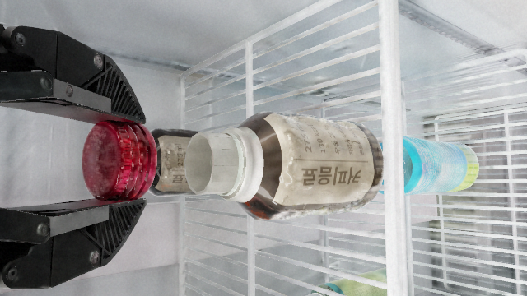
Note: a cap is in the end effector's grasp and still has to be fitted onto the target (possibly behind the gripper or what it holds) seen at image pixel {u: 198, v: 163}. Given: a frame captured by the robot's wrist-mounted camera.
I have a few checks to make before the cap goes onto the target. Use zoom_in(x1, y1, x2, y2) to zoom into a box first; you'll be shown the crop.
zoom_in(60, 50, 280, 270)
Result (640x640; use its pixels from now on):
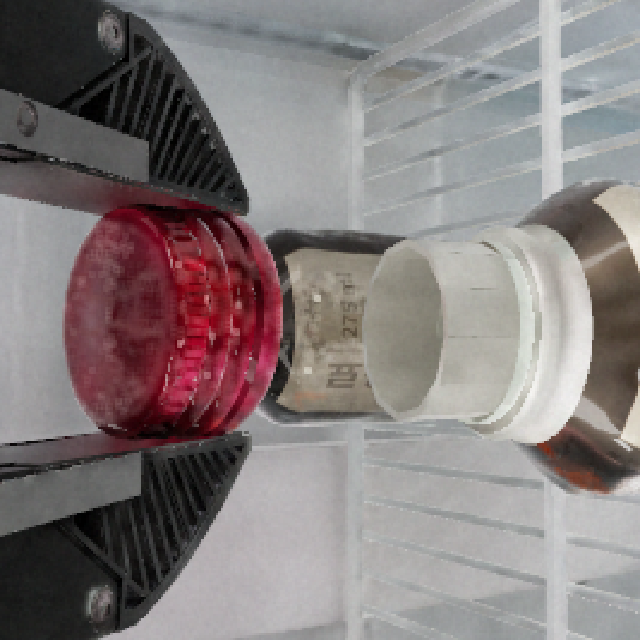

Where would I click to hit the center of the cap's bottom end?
(220, 323)

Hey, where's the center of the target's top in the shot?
(402, 329)

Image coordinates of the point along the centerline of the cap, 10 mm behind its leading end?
(166, 322)

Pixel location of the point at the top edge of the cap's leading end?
(225, 212)

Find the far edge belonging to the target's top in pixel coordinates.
(361, 329)

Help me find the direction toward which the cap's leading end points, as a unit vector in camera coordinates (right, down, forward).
[0.61, 0.05, 0.79]

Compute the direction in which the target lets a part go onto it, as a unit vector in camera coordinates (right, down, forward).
[0.79, 0.04, 0.62]

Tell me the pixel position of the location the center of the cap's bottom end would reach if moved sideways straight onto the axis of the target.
(241, 327)

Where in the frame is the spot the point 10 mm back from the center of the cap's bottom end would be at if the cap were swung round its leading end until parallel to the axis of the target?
(160, 322)

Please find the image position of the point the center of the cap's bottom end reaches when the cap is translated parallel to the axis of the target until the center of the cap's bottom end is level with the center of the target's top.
(377, 326)

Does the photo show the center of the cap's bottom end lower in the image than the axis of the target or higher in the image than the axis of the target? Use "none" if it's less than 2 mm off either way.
none

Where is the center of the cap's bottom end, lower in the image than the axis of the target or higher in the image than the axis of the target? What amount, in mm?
0.6 mm higher

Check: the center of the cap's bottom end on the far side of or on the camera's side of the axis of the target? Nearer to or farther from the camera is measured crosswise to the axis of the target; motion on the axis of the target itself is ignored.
far side

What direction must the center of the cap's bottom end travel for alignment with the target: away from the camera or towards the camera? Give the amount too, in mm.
9.8 mm towards

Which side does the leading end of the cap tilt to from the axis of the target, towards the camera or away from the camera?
away

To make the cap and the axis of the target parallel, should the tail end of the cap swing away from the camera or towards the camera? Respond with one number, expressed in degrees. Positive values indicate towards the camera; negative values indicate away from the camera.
-14
